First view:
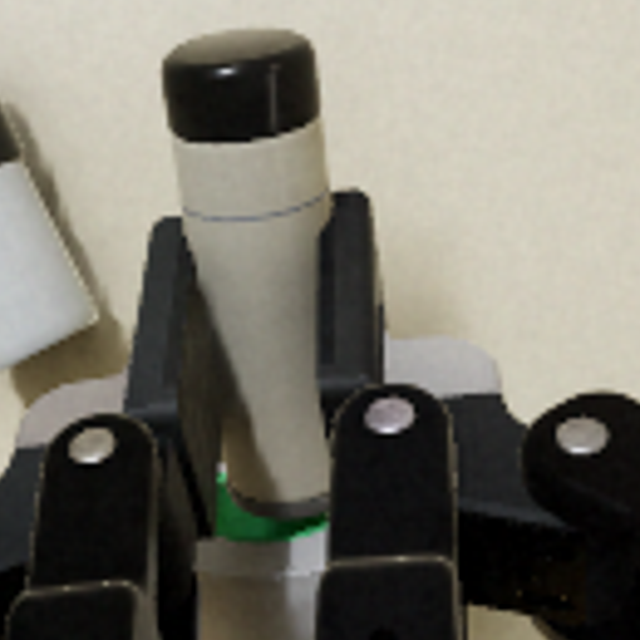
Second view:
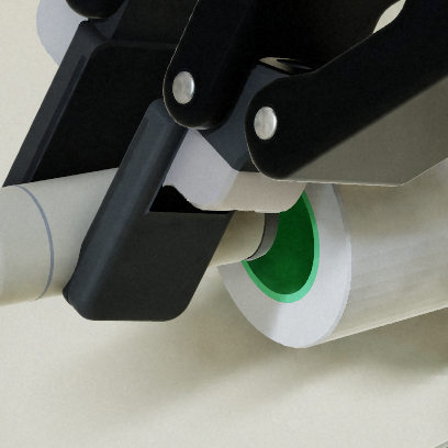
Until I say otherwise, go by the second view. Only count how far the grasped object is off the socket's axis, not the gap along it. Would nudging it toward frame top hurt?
Yes
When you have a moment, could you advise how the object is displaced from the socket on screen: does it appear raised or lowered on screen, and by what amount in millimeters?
Raised, 5.2 mm
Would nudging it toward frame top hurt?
Yes
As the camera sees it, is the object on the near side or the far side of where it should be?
the near side
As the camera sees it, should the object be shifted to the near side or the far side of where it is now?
the far side
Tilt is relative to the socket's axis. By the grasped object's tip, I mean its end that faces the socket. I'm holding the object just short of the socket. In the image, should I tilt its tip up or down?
Up
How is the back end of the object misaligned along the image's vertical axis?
Tilted up
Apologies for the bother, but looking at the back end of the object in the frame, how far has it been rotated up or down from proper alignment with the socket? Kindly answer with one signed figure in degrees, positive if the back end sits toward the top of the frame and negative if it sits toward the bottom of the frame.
+4°
